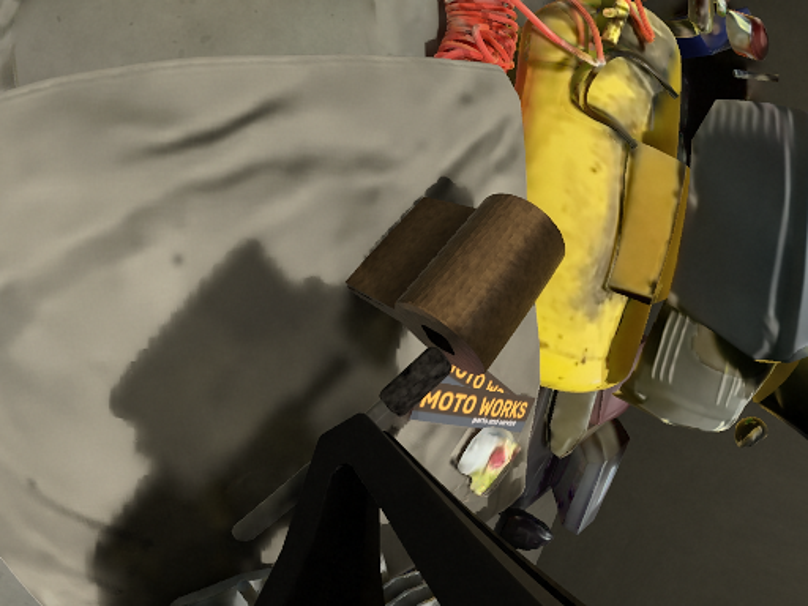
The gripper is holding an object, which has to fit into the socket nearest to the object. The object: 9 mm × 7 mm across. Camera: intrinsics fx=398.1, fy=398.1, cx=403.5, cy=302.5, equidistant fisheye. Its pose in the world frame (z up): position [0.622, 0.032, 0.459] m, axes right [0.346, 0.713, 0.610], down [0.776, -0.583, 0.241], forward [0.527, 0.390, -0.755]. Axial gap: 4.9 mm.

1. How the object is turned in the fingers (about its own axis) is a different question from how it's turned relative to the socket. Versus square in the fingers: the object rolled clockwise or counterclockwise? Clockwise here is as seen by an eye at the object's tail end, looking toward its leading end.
Clockwise
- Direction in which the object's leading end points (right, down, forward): [0.73, -0.67, 0.11]
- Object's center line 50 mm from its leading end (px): [307, 479]
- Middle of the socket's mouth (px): [438, 340]
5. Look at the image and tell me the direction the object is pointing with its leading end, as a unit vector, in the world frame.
[-0.21, 0.96, 0.20]
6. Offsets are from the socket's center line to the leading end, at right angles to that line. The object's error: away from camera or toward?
Toward the camera.
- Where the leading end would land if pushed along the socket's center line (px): [455, 341]
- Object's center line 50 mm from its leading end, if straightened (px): [321, 504]
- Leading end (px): [444, 356]
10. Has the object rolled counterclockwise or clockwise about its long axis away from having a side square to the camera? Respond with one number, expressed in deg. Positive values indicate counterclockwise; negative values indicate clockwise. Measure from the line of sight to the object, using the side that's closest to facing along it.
26
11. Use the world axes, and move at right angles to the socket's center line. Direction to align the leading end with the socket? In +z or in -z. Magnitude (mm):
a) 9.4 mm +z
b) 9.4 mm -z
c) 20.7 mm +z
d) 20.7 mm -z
b
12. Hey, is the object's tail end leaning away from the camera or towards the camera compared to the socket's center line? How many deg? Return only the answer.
Away, 8 degrees
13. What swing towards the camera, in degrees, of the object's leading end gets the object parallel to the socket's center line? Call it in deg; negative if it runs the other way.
-8
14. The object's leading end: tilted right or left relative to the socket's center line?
Right
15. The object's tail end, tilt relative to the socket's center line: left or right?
Left
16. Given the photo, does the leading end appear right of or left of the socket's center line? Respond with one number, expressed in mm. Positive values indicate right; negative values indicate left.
3.9
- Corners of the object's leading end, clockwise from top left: [431, 341], [448, 357], [456, 369], [440, 354]
